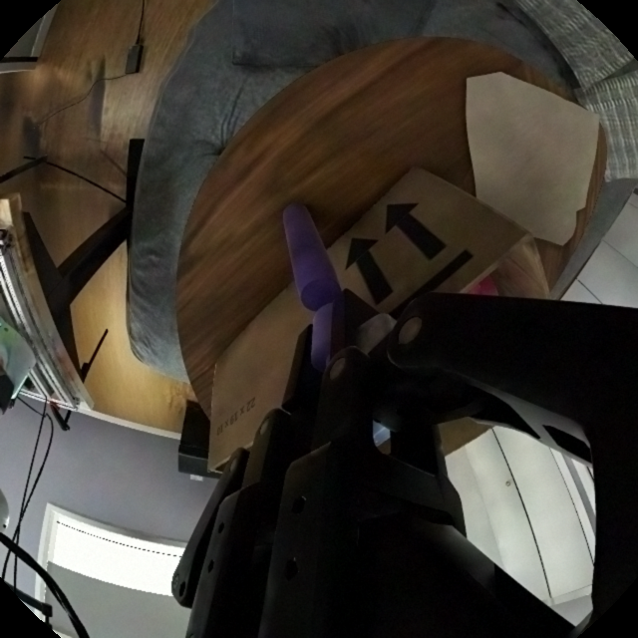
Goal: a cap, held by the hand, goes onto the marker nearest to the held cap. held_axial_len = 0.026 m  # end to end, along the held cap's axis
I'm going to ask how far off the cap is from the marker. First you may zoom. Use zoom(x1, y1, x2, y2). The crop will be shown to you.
zoom(280, 250, 390, 360)
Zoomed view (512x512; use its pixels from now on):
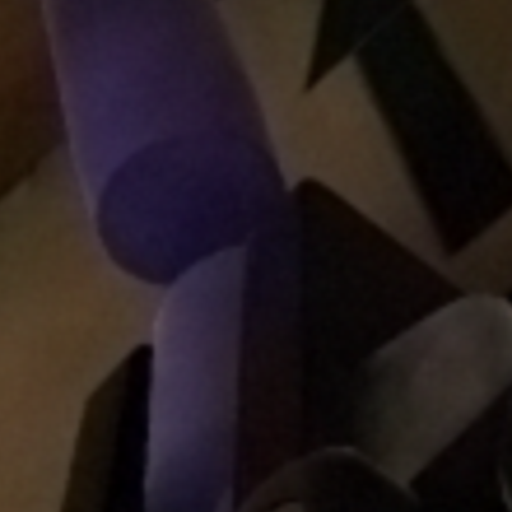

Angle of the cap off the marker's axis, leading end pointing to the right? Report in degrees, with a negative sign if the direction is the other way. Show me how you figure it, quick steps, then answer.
Leading end at [255, 324]
10 mm back along its center line: [267, 407]
If it were straight, that would be at [283, 414]
The difference has a component of 13.6 px to the left
At about 13.8 px/mm, that's 13.6 / 13.8 = 1.0 mm
Its back end leans asin(1.0 / 10) = 6° that way, so its leading end points to the right
Answer: 6

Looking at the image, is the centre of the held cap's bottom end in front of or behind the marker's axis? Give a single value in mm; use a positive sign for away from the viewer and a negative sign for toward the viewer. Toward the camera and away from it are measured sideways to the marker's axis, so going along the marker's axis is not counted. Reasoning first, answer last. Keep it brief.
Leading end at [255, 324], marker at [192, 213]
Gap along the axis ≈ 7.4 mm
Pushed straight on, it lands at [237, 265]
Its miss has a component of 62.8 px away from the viewer
Scale that way ≈ 9.6 px/mm
Offset = 62.8 / 9.6 = 6.5 mm
Answer: 6.5
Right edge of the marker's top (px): [287, 185]
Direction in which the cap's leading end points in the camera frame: [-0.04, -0.60, 0.80]
